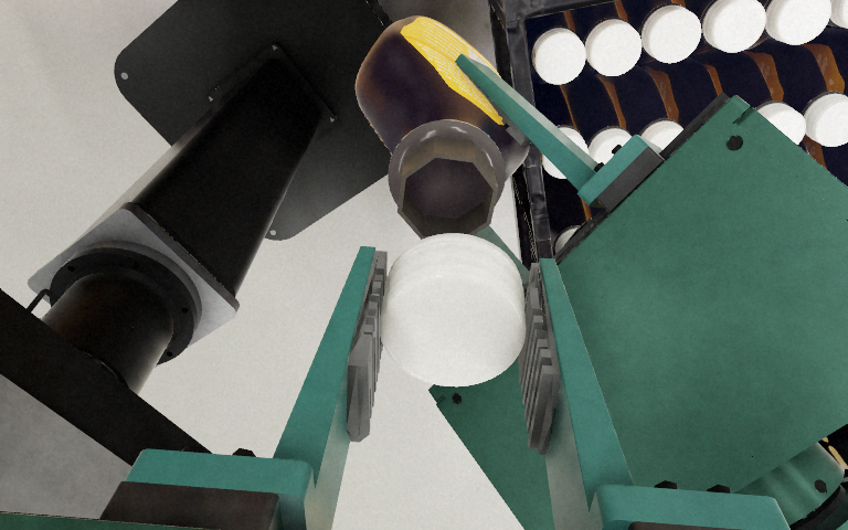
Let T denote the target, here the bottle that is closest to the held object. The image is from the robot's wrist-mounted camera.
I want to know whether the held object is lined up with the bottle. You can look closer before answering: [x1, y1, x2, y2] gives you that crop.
[320, 110, 640, 430]
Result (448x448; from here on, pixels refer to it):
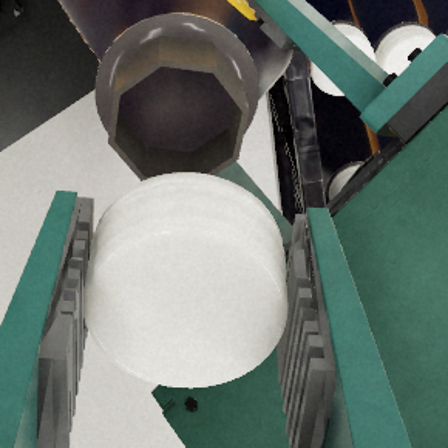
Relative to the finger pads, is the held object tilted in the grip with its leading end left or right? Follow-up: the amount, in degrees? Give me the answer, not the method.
Right, 1 deg
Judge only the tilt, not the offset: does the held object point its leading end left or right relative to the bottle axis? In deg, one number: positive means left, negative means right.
-4
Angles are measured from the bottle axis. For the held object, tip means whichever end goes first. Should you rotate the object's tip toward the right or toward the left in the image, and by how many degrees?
Toward the left, 4°
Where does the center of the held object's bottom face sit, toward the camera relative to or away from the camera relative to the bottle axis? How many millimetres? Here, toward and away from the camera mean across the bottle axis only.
Away, 12.0 mm
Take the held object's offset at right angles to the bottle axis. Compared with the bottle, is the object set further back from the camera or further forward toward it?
Further back
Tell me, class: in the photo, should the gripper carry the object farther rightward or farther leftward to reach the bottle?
It should carry it farther leftward.
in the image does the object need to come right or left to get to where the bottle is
left
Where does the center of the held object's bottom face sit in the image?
(187, 253)
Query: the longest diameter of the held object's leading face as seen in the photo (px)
190 px
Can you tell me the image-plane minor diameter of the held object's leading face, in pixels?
155 px
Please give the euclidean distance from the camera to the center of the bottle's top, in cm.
18.4 cm
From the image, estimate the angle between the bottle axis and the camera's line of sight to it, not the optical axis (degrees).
26 deg
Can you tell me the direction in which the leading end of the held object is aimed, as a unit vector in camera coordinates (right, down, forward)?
[0.07, -0.54, 0.84]
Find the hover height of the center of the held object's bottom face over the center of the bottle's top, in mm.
31.1 mm
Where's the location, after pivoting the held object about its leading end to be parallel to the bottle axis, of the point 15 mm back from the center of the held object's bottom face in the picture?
(189, 301)
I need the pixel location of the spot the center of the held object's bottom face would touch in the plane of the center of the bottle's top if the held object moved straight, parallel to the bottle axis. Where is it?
(182, 175)
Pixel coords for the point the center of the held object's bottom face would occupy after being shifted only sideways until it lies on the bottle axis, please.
(180, 200)
